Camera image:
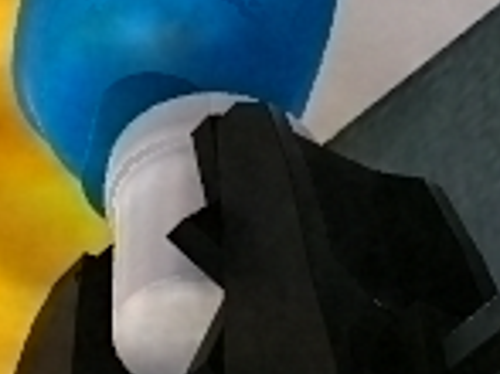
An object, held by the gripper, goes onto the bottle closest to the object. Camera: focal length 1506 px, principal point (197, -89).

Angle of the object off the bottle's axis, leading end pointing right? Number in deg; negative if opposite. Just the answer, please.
-0.9
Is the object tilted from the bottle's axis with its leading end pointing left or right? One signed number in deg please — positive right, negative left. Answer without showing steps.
-0.9
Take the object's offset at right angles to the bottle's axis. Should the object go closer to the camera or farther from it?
Farther
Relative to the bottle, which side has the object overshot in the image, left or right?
Right
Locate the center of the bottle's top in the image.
(145, 189)
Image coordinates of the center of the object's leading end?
(219, 174)
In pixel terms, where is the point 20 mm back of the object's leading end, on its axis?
(208, 313)
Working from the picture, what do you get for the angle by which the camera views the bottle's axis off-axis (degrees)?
45.1 deg
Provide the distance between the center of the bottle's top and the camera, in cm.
18.0 cm
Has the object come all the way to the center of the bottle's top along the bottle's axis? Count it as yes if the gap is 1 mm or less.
No
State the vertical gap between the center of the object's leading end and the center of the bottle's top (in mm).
3.9 mm
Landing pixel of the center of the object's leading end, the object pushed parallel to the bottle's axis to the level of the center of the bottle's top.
(221, 150)
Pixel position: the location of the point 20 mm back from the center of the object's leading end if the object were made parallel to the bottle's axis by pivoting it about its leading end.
(205, 313)
